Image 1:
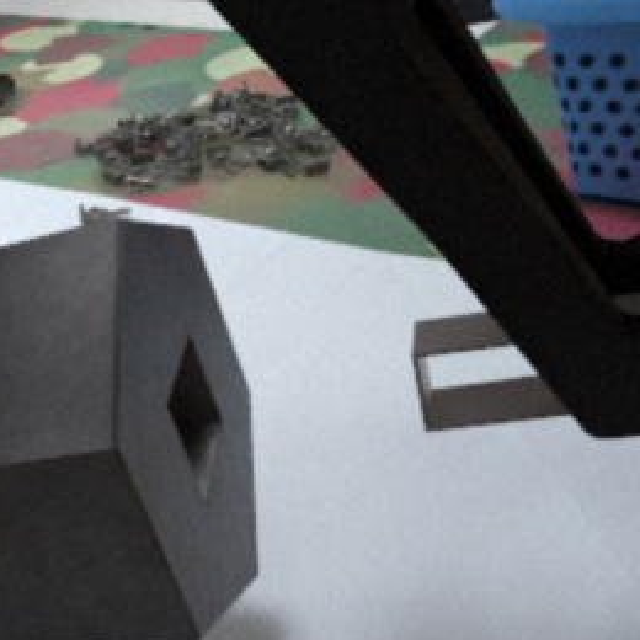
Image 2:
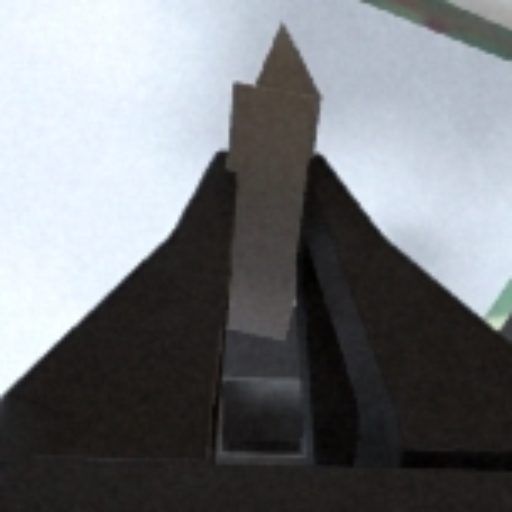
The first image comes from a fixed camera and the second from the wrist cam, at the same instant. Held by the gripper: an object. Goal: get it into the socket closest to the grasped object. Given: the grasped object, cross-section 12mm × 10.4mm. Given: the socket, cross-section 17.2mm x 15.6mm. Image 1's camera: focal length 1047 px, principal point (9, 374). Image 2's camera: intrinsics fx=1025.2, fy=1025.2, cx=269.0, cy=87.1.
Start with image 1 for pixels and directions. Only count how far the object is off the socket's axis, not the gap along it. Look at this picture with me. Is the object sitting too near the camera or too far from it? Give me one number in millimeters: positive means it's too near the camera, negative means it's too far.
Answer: -4.5 mm
